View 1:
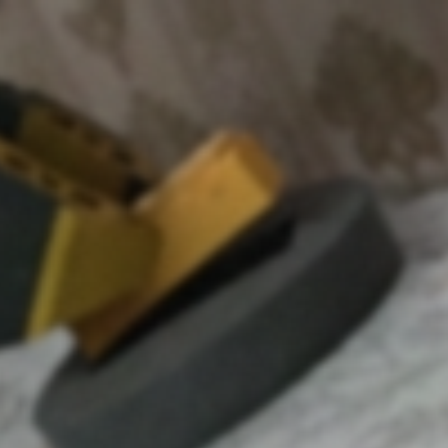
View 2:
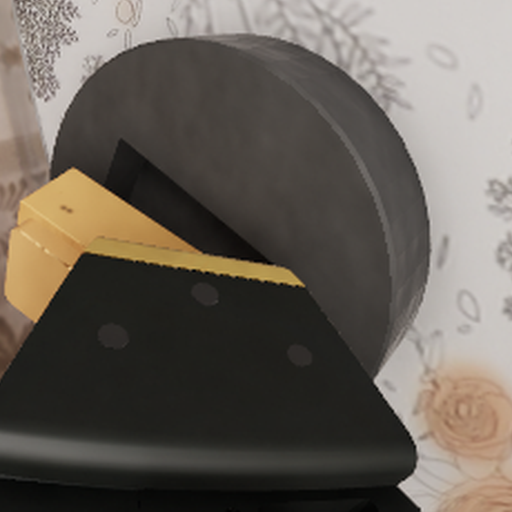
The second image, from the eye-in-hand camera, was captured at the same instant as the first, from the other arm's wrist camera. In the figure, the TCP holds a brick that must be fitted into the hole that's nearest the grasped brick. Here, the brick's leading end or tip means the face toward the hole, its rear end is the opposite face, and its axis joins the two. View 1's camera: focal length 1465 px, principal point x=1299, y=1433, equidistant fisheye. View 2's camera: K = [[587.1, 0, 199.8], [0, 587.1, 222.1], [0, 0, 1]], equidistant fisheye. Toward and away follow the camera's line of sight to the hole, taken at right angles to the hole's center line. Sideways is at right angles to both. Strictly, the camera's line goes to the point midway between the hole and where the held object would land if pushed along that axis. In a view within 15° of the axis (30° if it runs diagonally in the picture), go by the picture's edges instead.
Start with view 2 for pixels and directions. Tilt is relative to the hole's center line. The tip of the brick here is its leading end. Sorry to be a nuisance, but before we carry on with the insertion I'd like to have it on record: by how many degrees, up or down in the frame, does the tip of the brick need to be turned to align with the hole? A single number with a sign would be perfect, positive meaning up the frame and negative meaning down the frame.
-11°

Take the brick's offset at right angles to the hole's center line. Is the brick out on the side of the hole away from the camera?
Yes

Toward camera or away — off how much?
5 mm away from the camera.
